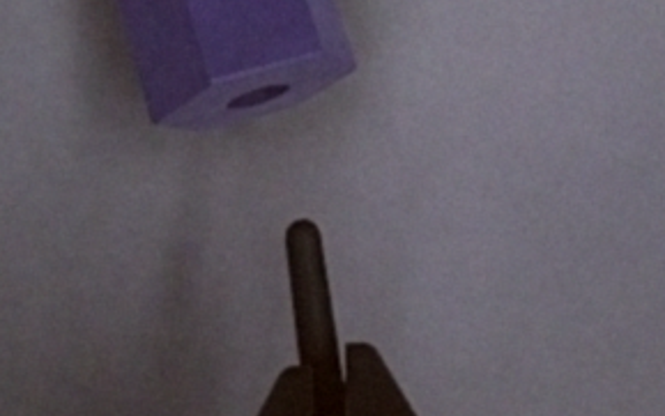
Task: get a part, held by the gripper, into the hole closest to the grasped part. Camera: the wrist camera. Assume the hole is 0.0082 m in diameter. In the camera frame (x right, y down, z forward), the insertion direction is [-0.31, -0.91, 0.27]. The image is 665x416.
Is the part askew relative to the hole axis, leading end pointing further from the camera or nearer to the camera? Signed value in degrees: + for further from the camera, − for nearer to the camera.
-22

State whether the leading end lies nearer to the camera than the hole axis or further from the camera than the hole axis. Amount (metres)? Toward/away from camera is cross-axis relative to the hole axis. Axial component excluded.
nearer, 0.0076 m

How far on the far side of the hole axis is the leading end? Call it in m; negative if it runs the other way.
-0.0076

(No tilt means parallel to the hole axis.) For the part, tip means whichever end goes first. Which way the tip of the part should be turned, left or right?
It should be turned to the left.

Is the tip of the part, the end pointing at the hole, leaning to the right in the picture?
Yes

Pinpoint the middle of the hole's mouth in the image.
[258, 96]

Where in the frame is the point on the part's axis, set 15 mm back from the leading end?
[318, 348]

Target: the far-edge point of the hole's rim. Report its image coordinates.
[260, 103]

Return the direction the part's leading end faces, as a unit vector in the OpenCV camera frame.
[-0.13, -0.99, -0.09]

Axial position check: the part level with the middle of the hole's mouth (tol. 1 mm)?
no

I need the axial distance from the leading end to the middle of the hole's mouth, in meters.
0.0167 m

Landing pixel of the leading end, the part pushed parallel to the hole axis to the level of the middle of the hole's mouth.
[256, 81]
